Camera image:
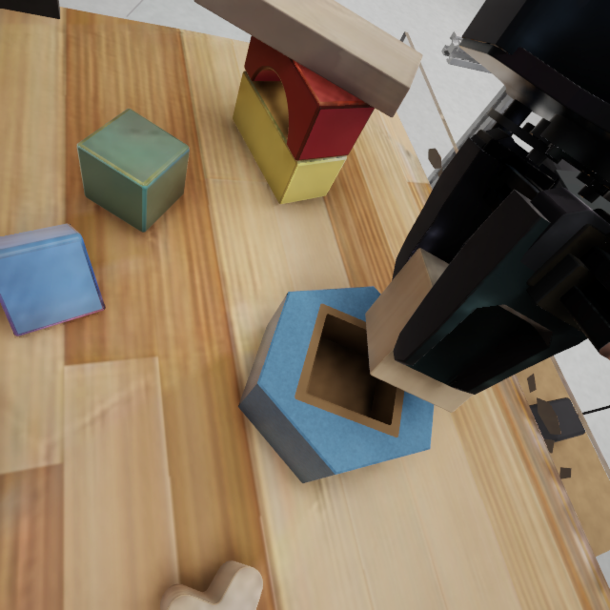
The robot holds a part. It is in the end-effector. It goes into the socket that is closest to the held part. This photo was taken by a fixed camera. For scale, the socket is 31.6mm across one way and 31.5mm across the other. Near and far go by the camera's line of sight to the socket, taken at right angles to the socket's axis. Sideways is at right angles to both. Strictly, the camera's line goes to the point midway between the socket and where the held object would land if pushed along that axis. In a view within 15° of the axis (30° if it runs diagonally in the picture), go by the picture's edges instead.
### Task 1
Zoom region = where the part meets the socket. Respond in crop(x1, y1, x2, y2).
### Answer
crop(250, 270, 510, 530)
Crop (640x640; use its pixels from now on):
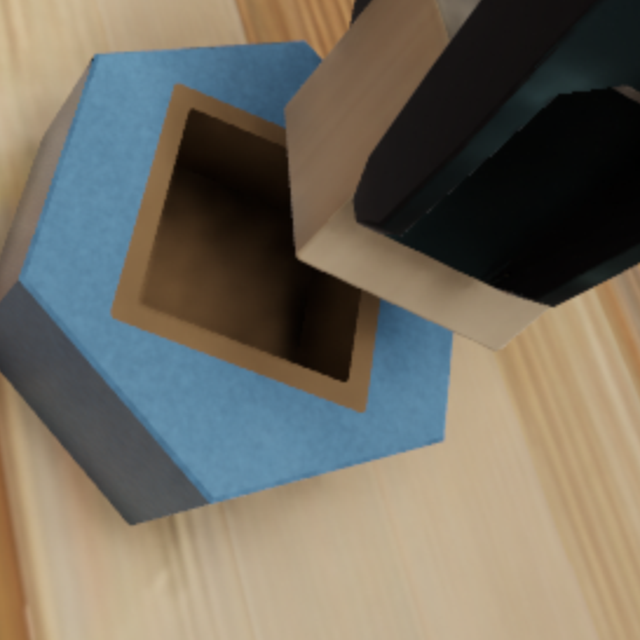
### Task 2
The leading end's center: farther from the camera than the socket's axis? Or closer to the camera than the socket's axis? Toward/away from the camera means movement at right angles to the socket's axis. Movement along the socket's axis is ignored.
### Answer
farther
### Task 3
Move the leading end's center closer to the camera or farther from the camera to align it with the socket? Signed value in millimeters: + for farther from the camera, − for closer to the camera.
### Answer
-5.4
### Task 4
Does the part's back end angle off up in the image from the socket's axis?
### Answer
yes
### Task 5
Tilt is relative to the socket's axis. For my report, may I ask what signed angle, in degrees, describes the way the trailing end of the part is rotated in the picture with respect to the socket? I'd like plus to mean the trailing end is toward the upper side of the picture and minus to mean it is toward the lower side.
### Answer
+11°
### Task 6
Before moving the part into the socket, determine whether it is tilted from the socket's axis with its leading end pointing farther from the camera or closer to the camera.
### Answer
closer
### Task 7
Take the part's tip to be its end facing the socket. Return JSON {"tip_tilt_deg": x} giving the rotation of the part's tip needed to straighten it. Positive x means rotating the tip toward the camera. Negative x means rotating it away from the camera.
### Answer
{"tip_tilt_deg": -22}
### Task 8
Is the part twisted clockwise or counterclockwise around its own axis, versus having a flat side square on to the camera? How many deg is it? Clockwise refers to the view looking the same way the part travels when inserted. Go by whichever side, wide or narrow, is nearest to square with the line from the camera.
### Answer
counterclockwise, 33°
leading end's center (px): x=382, y=223
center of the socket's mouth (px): x=265, y=239
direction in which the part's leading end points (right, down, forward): [-0.48, 0.70, 0.53]
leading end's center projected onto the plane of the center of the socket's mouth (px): x=319, y=263
